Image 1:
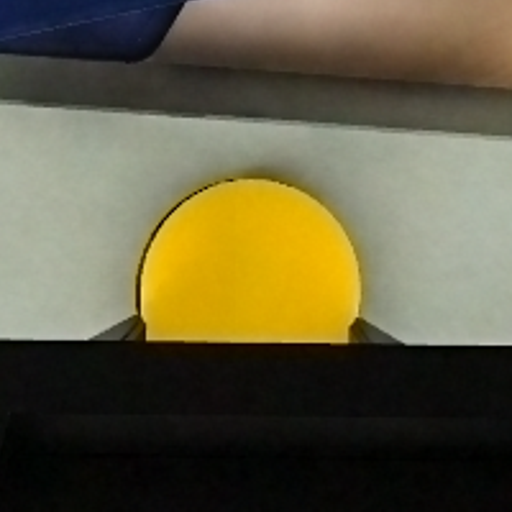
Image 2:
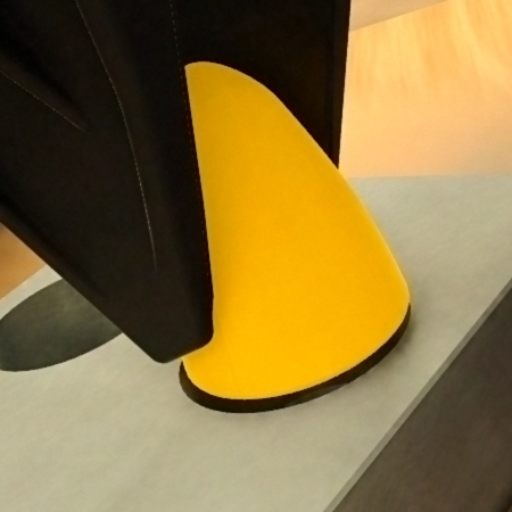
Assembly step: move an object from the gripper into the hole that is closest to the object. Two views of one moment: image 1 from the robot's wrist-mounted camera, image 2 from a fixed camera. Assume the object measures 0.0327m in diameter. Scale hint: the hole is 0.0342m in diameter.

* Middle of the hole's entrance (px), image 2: (292, 337)
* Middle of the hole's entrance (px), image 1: (248, 292)
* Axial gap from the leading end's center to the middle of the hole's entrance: 2 mm
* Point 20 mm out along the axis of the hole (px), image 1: (244, 364)
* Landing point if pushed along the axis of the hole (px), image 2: (299, 339)
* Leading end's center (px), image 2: (296, 330)
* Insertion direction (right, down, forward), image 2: [0.32, 0.80, 0.50]

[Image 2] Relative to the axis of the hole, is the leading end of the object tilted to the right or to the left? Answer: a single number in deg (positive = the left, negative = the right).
-1
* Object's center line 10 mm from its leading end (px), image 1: (249, 321)
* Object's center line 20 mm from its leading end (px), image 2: (246, 203)
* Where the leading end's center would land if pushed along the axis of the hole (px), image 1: (251, 281)
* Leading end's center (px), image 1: (251, 286)

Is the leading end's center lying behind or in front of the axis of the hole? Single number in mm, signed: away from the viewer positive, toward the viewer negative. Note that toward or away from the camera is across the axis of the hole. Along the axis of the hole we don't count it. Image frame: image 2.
-1

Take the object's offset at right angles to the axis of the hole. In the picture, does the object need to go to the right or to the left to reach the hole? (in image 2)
It needs to go to the left.
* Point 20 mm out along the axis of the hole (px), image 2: (244, 212)

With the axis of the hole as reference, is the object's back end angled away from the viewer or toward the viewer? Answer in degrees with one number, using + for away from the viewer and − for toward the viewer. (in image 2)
1

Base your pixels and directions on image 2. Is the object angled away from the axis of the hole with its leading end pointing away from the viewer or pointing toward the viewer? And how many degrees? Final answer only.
1° toward
